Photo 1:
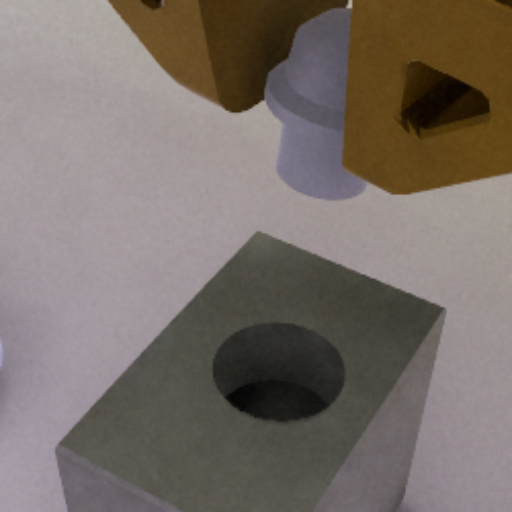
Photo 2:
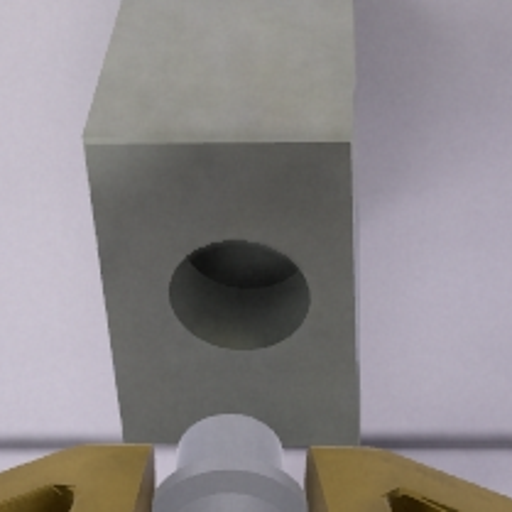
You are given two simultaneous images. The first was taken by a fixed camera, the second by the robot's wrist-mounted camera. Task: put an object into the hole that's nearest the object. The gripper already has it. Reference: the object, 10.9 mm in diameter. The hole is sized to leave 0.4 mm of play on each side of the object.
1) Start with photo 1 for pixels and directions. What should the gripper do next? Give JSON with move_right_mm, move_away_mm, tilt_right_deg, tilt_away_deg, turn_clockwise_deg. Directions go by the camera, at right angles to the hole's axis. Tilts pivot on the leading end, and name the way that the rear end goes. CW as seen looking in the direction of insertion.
{"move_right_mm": -2.1, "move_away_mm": -2.3, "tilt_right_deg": -5, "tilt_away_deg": -1, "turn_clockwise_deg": 0}
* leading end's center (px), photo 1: x=322, y=170
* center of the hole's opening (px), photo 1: x=279, y=369
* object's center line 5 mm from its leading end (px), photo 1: x=335, y=115
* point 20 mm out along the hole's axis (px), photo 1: x=293, y=186
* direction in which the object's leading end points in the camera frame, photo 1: [-0.26, 0.76, 0.59]
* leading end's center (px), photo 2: x=229, y=455
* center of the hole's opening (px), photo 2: x=239, y=296
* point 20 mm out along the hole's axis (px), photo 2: x=219, y=484
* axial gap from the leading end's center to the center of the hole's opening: 20.1 mm
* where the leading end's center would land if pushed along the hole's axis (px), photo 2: x=248, y=268
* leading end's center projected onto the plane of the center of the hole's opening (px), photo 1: x=304, y=352

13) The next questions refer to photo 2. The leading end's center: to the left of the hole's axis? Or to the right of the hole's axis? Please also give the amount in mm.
right, 0.5 mm

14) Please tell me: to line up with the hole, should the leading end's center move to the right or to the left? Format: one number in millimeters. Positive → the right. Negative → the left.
-0.5

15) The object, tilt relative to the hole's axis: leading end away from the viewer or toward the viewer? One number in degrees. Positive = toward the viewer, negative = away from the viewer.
-4

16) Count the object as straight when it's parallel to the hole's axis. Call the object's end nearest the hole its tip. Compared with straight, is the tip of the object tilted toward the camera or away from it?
The tip is tilted 4° away from the camera.

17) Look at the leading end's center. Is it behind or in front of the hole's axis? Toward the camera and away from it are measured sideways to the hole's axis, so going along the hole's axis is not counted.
in front

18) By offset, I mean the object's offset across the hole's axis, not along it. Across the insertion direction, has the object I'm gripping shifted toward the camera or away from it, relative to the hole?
It has shifted toward the camera.
